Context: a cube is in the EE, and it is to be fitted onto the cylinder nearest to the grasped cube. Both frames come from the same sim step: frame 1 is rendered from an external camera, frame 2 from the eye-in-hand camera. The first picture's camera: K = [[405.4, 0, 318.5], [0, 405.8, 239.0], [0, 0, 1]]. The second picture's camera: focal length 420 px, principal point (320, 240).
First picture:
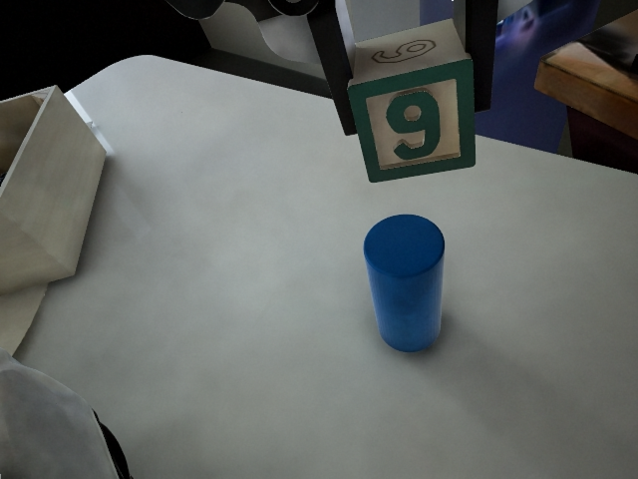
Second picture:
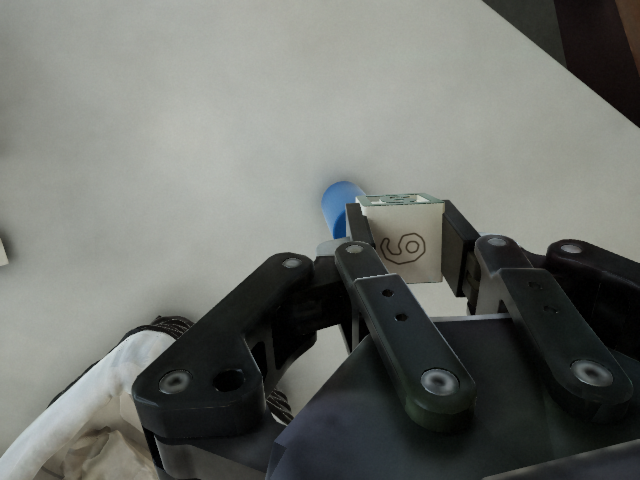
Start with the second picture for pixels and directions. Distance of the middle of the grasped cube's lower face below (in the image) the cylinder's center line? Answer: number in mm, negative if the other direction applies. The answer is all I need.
-11.8
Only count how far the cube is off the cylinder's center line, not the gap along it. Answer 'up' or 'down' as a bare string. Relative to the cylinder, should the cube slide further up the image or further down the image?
down
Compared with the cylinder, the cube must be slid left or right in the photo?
Left
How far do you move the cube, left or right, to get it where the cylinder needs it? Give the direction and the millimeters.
6.0 mm left
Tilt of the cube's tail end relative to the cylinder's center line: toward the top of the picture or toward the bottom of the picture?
Up
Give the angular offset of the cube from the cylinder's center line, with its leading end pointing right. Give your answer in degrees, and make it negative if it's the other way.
5
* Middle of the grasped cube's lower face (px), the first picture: (417, 147)
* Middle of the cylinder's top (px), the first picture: (402, 242)
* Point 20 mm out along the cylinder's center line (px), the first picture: (400, 203)
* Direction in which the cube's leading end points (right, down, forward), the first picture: [0.27, 0.71, 0.66]
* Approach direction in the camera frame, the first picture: [0.20, 0.63, 0.75]
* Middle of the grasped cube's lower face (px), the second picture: (389, 228)
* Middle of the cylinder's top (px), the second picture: (360, 231)
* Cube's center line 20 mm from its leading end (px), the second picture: (398, 239)
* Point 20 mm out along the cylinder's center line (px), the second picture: (369, 244)
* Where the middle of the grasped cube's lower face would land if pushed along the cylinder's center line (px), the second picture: (373, 208)
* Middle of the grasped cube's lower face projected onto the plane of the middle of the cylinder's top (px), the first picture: (418, 217)
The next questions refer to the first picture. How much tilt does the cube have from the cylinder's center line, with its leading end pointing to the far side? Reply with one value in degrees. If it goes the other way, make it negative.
-6
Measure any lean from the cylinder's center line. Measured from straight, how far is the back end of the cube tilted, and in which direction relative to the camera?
6°, away from the camera
